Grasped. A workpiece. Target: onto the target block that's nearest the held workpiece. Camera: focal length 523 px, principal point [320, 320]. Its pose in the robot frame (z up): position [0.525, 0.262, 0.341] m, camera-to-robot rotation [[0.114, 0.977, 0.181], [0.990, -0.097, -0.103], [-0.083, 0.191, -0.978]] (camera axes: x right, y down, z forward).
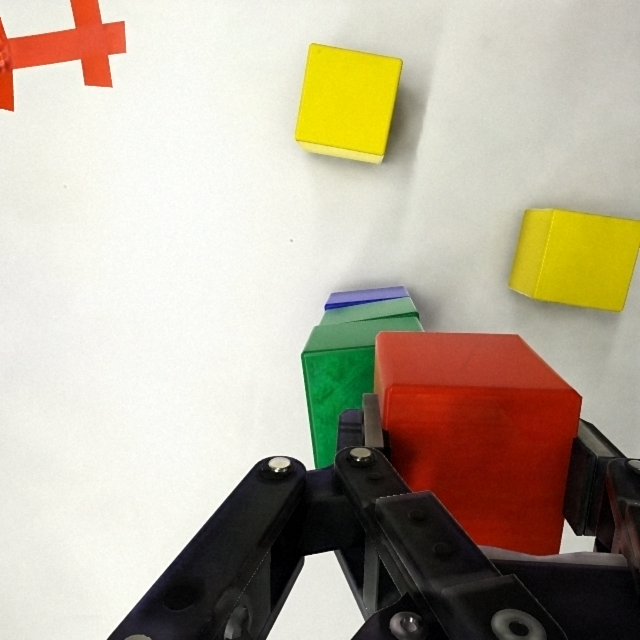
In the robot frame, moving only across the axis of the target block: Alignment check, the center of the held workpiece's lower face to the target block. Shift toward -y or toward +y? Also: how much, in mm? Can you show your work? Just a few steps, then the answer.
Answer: Move to the right ≈ -26.6 mm, along [-0.13, 0.99, 0.00]
Move further from the camera ≈ 2.5 mm, along [0.99, 0.13, 0.00]
y: -26.6 × 0.99 + 2.5 × 0.13 = -26.0 mm
So: 26.0 mm -y

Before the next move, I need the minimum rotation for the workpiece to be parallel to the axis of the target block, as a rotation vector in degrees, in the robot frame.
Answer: [1, -4, 0]

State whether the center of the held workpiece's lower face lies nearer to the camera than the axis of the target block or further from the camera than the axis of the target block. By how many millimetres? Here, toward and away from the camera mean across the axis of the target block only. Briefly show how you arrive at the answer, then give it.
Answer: Leading end at [443, 397], target block at [371, 409]
Gap along the axis ≈ 9.7 mm
Pushed straight on, it lands at [439, 389]
Its miss has a component of 6.4 px nearer to the camera
Scale that way ≈ 2.53 px/mm
Offset = 6.4 / 2.53 = 2.5 mm
So: 2.5 mm nearer

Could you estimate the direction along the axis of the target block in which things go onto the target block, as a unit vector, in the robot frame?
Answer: [0.00, 0.00, -1.00]

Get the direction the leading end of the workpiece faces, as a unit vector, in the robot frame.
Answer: [-0.08, -0.02, -1.00]

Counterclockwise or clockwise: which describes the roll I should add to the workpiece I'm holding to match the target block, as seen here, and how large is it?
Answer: Counterclockwise, 7°.

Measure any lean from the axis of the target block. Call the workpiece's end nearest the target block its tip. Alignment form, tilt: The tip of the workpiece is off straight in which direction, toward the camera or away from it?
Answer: The tip is off straight by 5° toward the camera.

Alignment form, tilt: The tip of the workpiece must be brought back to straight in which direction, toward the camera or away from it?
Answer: The tip must be brought back 5° away from the camera.

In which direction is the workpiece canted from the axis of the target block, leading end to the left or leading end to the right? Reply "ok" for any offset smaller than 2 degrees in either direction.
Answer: ok

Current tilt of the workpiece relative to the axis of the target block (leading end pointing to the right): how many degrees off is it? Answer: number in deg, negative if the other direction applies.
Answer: 0

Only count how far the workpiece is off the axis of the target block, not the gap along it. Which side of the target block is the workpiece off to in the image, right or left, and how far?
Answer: Right, 26.6 mm
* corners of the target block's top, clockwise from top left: [300, 352], [431, 340], [441, 465], [315, 473]
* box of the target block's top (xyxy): [300, 340, 441, 473]
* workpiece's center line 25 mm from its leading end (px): [457, 430]
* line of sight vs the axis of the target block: 21 degrees
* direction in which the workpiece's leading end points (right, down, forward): [0.06, -0.26, 0.96]
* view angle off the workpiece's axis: 26 degrees
